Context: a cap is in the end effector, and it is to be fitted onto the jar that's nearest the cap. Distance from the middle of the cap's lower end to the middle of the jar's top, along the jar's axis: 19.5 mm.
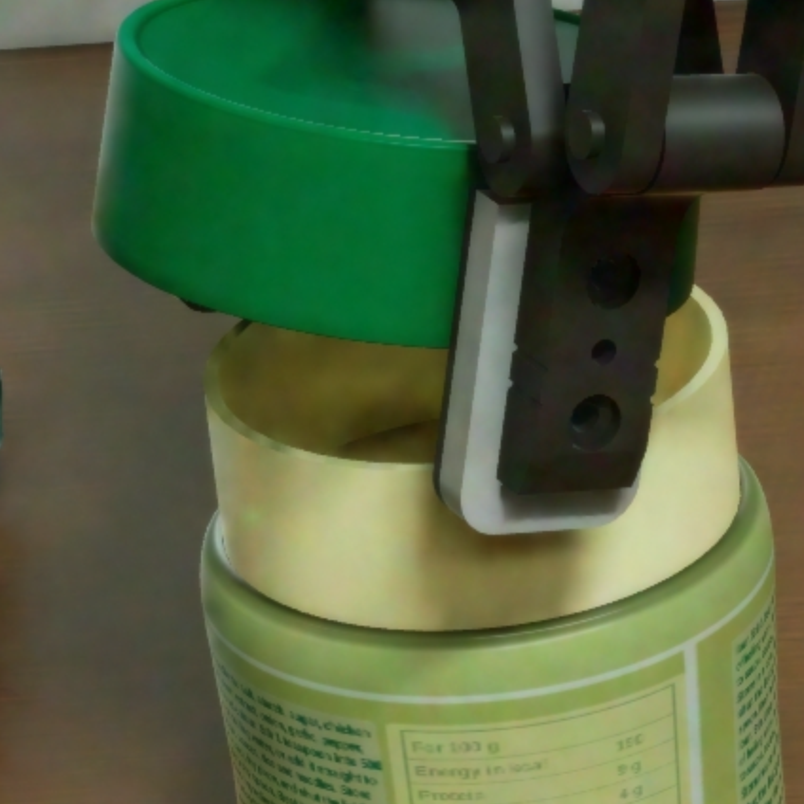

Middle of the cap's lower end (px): (392, 249)
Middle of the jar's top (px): (464, 353)
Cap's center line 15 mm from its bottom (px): (406, 123)
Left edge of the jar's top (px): (200, 381)
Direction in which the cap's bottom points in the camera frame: [-0.10, 0.95, 0.30]
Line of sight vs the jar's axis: 65°
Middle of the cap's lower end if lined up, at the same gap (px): (448, 200)
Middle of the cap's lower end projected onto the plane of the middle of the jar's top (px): (409, 404)
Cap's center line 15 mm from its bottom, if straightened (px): (379, 127)
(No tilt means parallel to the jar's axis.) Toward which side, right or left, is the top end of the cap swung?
right
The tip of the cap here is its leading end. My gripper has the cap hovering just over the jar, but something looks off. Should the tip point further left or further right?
Further right.
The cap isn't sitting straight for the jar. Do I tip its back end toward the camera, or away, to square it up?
Toward
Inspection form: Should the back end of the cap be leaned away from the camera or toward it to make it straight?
The back end should be leaned 6° toward the camera.
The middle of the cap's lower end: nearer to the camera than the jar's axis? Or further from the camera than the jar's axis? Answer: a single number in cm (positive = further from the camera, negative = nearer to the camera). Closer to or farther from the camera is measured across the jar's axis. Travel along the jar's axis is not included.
-1.2
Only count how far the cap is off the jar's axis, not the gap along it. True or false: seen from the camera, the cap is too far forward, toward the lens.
True
